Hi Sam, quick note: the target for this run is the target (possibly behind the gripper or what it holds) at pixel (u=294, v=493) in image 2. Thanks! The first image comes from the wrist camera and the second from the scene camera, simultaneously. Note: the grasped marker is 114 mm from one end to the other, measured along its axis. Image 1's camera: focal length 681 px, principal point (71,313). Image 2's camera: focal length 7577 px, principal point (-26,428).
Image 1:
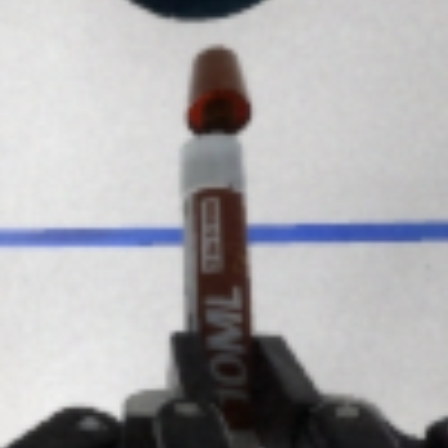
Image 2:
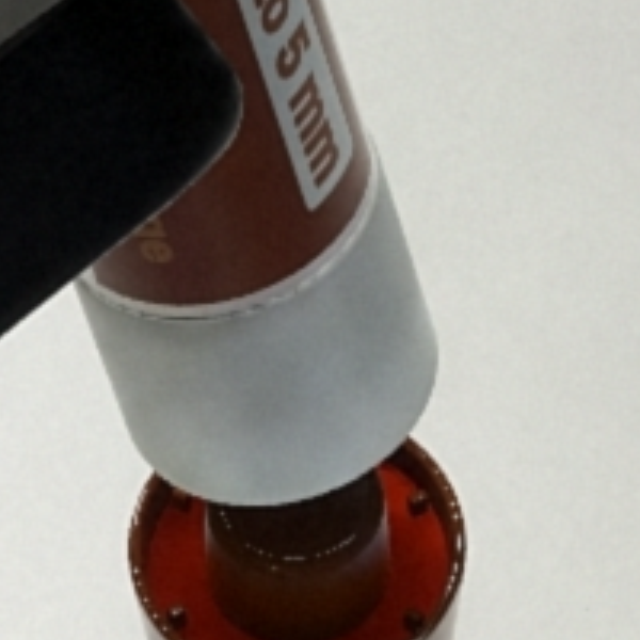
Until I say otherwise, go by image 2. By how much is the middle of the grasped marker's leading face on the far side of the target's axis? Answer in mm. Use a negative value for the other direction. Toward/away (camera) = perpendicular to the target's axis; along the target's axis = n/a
4
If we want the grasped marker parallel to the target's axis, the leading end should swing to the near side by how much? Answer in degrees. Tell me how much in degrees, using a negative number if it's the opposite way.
-9
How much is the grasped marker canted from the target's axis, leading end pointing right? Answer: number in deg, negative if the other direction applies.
11
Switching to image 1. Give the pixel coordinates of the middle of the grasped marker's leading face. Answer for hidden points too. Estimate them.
(211,150)
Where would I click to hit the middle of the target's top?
(219,128)
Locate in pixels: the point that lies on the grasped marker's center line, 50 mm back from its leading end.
(218,315)
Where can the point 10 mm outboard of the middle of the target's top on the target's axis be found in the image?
(220,153)
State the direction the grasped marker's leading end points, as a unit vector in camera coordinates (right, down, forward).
[0.03, -0.94, 0.33]
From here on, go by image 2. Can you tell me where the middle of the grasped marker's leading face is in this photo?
(281,382)
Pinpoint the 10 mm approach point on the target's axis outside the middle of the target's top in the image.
(289,399)
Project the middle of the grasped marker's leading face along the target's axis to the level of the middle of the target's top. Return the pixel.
(284,438)
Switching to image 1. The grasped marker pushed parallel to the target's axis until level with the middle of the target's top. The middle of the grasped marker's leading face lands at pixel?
(210,136)
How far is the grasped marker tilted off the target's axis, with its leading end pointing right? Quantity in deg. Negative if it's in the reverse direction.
1
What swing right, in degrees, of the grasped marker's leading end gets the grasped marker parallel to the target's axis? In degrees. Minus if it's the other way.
-1
